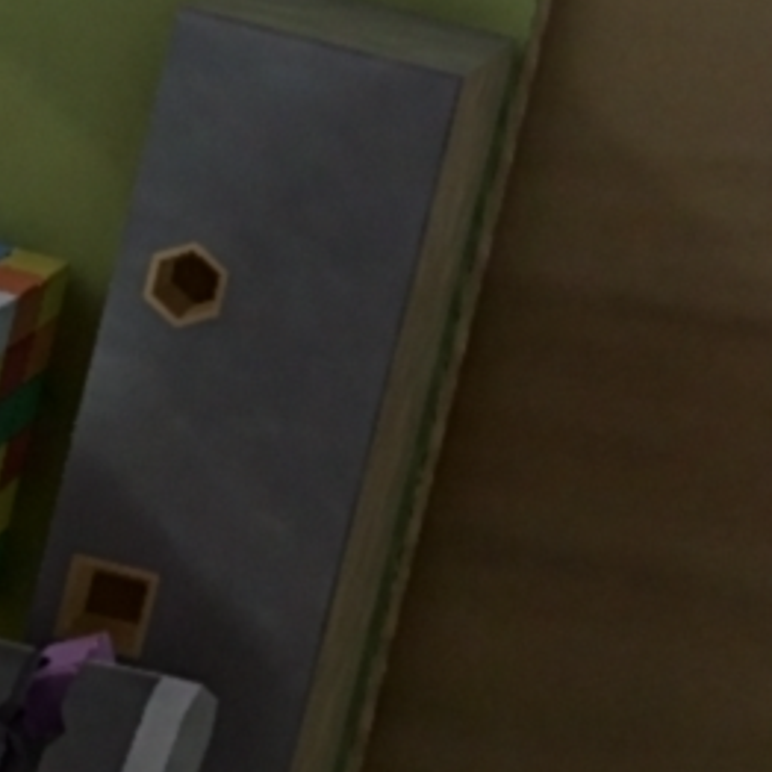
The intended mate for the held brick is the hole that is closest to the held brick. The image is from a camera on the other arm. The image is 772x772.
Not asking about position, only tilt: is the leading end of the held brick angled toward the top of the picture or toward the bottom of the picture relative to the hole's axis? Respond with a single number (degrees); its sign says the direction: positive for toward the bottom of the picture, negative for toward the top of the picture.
-1
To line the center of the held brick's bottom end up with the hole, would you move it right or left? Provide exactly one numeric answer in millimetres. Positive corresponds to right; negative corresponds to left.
-3
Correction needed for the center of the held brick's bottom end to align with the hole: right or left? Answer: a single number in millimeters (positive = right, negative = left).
-3
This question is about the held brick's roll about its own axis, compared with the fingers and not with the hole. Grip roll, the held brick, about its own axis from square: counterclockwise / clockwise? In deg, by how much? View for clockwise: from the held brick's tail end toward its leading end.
Counterclockwise, 28°
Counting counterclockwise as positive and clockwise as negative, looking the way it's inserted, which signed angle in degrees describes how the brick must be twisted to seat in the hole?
-28°
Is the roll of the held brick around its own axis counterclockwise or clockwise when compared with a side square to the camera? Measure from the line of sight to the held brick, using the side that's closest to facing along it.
Clockwise
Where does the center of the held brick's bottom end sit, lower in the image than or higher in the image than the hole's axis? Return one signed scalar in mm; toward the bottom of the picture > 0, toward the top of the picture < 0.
2
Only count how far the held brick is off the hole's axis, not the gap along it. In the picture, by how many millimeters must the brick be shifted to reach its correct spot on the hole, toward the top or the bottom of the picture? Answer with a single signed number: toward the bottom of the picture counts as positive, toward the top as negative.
-2 mm
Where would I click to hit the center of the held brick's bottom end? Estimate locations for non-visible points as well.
(86, 666)
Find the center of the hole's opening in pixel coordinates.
(106, 606)
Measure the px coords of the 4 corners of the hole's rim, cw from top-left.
(80, 563), (149, 580), (132, 648), (63, 631)
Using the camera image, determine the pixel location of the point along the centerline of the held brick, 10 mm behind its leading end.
(54, 701)
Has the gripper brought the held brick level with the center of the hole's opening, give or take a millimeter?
No
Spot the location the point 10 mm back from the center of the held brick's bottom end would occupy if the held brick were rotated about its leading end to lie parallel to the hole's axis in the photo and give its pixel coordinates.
(53, 700)
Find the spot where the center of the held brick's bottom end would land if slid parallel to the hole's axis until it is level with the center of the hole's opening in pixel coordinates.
(127, 624)
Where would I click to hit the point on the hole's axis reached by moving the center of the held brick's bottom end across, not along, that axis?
(64, 647)
